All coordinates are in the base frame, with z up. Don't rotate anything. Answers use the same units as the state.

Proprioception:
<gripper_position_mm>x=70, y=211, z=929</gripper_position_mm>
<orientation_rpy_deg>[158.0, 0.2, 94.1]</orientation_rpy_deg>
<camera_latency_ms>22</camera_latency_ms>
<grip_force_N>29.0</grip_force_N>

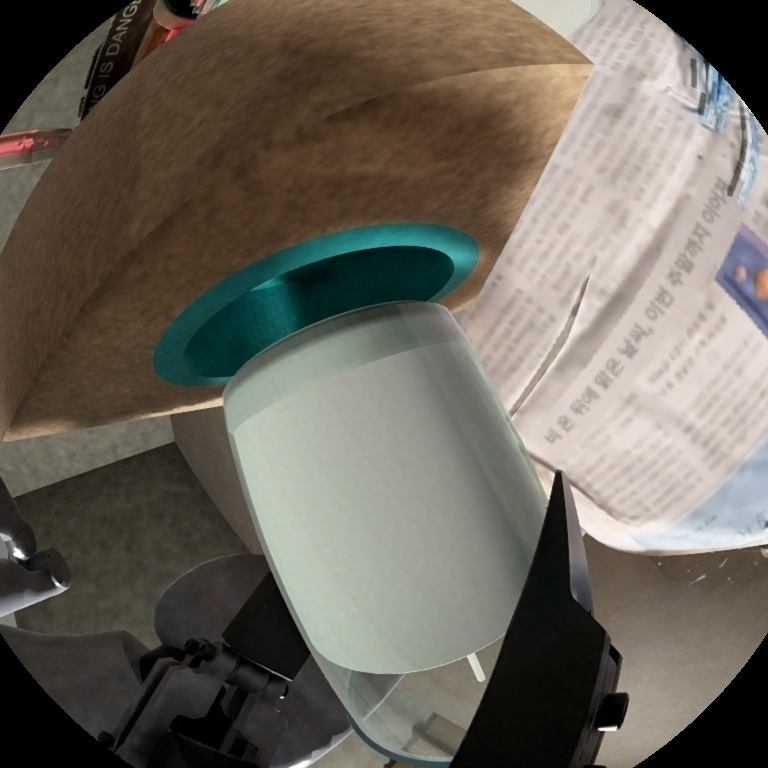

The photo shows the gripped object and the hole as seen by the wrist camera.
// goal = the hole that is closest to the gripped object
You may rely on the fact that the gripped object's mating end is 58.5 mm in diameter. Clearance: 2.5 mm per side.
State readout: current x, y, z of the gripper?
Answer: x=70, y=211, z=929

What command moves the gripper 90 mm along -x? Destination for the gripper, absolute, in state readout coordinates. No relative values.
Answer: x=-20, y=211, z=929
